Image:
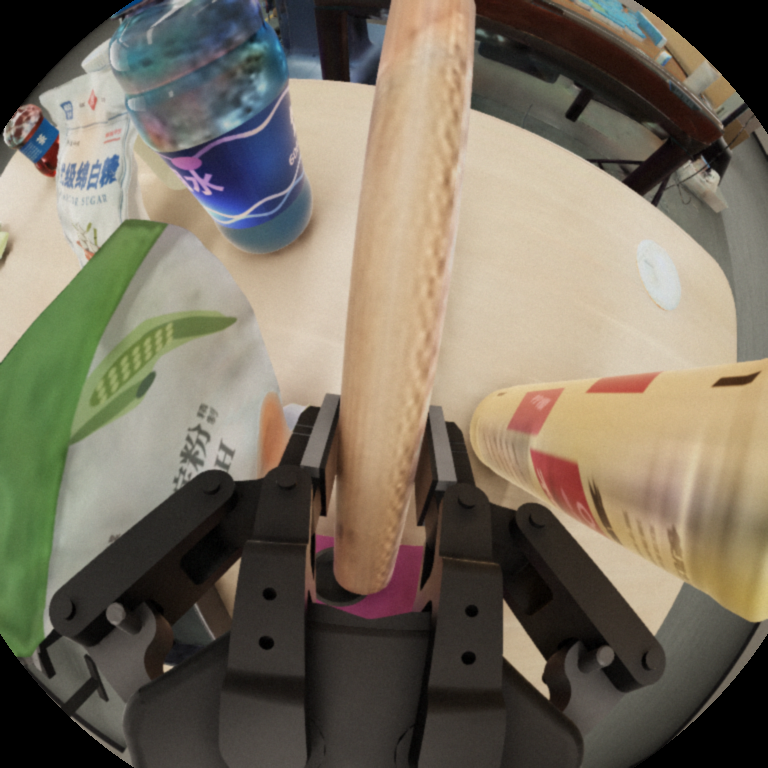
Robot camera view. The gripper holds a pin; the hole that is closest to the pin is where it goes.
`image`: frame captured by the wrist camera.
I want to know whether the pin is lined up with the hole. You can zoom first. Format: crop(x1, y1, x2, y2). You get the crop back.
crop(250, 390, 490, 630)
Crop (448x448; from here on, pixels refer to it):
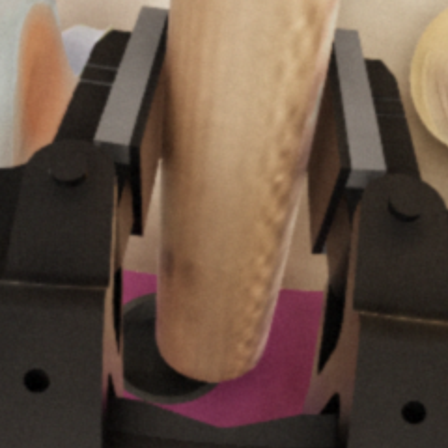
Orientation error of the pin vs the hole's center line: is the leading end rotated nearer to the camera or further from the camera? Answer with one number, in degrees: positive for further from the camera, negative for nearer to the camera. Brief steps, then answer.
If it were straight, the pin would be seen about 25° from end-on
It's seen about 35° from end-on
Its rear end leans 35 - 25 = 10° further from the camera, so its leading end points nearer to the camera
So: -10
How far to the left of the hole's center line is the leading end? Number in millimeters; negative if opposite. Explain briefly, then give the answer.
Leading end at (210, 339), hole at (166, 346)
Gap along the axis ≈ 5.0 mm
Pushed straight in, it lands at (209, 346)
Its miss has a component of 42.6 px to the right
Scale that way ≈ 3.9 px/mm
Offset = 42.6 / 3.9 = 10.9 mm
So: -10.9
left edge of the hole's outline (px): (110, 338)
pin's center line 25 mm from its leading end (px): (218, 278)
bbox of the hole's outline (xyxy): [110, 299, 223, 396]
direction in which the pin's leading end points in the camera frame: [-0.11, 0.93, 0.36]
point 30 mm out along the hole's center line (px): (167, 292)
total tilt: 10°
